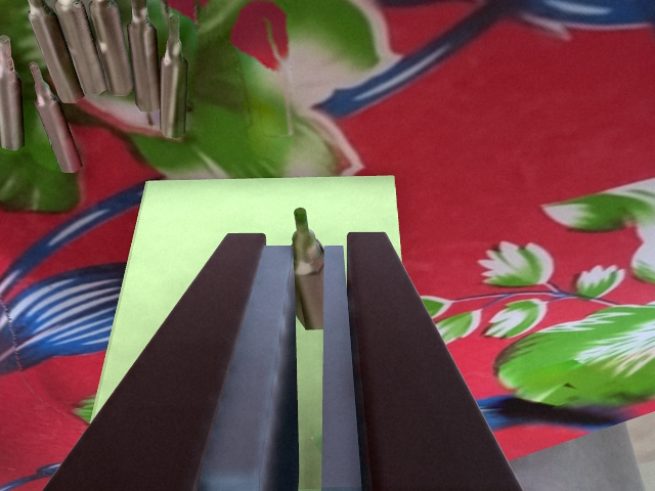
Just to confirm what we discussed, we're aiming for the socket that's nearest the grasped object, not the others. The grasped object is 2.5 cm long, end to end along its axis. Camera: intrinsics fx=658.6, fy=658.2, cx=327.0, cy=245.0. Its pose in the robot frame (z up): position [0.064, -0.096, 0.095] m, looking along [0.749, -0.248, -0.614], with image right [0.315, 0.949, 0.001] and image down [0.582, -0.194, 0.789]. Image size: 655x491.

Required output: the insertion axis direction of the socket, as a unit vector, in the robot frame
[0.96, -0.29, 0.00]

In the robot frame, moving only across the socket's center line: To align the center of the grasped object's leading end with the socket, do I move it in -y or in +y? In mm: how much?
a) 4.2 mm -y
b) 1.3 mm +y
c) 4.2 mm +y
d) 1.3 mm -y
b

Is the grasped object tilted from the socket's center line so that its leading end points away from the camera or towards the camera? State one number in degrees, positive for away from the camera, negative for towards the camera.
+8.3

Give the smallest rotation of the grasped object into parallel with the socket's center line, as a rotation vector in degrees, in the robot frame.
[-2, -8, -1]

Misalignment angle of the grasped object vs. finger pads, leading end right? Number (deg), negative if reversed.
+2.2

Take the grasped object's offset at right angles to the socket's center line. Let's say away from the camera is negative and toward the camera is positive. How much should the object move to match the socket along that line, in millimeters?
+4.9 mm

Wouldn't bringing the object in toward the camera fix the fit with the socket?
Yes
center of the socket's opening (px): (332, 438)
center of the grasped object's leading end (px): (315, 317)
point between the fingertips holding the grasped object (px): (308, 363)
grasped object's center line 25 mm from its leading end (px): (299, 210)
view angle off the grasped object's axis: 23.5°
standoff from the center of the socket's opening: 27.6 mm
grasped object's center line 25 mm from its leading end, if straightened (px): (303, 180)
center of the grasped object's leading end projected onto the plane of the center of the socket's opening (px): (323, 408)
